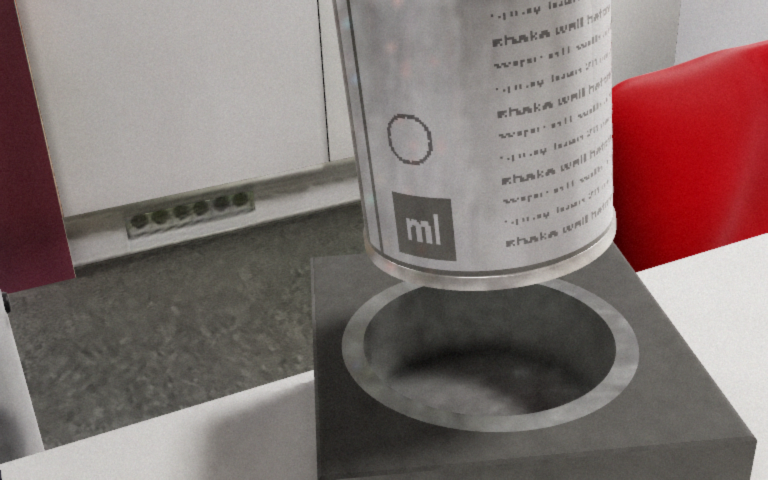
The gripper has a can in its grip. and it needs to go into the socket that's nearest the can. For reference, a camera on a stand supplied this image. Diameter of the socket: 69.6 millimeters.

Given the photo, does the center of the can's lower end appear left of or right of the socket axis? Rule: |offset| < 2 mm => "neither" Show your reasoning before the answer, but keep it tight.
Lower end at (487, 229), socket at (487, 338)
Gap along the axis ≈ 33.5 mm
Pushed straight in, it lands at (486, 336)
Its miss has a component of 1.3 px left
Scale that way ≈ 3.6 px/mm
Offset = 1.3 / 3.6 = 0.4 mm
Answer: neither
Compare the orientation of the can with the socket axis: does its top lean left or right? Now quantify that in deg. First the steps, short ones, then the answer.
Lower end at (487, 229)
50 mm back along its center line: (473, 41)
If it were straight, that would be at (490, 40)
The difference has a component of 17.0 px left
At about 4.22 px/mm, that's 17.0 / 4.22 = 4.0 mm
Its top leans asin(4.0 / 50) = 5° that way, so its lower end points right
Answer: 5 deg left
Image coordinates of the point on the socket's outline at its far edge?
(488, 277)
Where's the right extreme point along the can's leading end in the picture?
(615, 221)
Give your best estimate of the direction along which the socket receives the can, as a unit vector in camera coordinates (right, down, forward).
[0.04, 0.89, 0.45]
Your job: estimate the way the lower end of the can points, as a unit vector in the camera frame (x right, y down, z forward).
[0.12, 0.89, 0.43]
